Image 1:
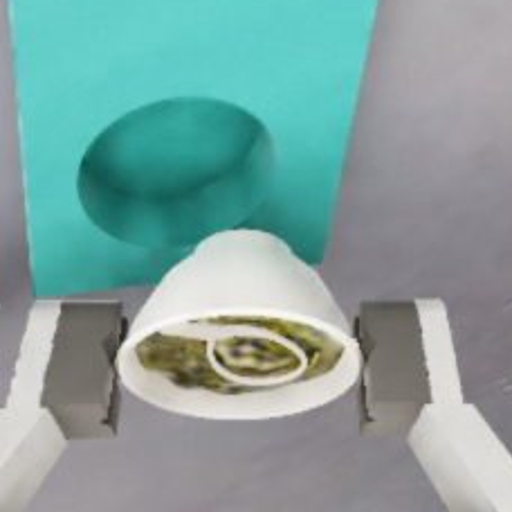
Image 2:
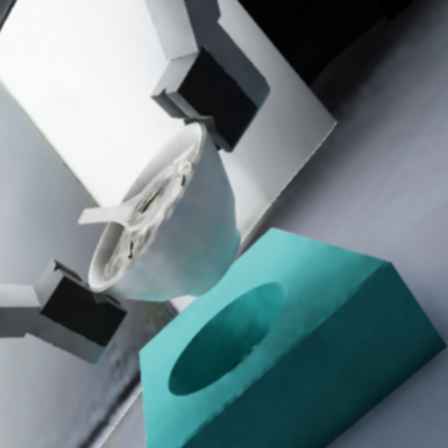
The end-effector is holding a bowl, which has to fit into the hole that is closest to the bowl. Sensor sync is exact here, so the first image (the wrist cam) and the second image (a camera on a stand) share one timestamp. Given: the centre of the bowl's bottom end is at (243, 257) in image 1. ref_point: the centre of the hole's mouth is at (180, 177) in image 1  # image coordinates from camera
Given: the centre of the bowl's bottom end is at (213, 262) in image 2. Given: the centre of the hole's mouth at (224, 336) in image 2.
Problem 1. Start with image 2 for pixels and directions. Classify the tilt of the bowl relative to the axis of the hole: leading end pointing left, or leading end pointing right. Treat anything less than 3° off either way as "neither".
right

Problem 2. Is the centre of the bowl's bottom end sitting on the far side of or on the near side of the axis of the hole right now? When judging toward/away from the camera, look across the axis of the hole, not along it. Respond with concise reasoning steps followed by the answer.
Image 2: leading end at (213, 262), hole at (224, 336)
Image 1: leading end at (243, 257), hole at (180, 177)
Let g be the gap along the axis, d the offset away from image 2's camera, and s the offset to the right in image 2
s ≈ 10.6 mm
In image 2 it looks 15.1 mm out along the axis: 0.94 g + 0.33 d - 0.01 s = 15.1
In image 1 it looks 17.5 mm out along the axis: 0.69 g - 0.71 d + 0.1 s = 17.5
Solving: g = 18.1 mm, d = -5.5 mm
So: near side

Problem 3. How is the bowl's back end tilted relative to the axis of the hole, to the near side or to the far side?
near side
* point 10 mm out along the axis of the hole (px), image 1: (186, 212)
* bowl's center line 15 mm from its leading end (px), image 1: (241, 333)
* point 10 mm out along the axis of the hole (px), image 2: (200, 310)
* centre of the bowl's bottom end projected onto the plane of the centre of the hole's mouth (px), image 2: (258, 315)
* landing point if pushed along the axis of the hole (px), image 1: (228, 191)

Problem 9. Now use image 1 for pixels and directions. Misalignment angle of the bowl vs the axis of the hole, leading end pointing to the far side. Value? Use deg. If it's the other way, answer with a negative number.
-8

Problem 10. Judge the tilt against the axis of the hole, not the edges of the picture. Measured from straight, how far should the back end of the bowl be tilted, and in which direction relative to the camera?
8°, toward the camera

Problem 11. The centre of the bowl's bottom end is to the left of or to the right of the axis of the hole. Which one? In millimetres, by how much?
9.4 mm right

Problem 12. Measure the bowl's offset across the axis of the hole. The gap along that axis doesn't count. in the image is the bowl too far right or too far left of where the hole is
too far right
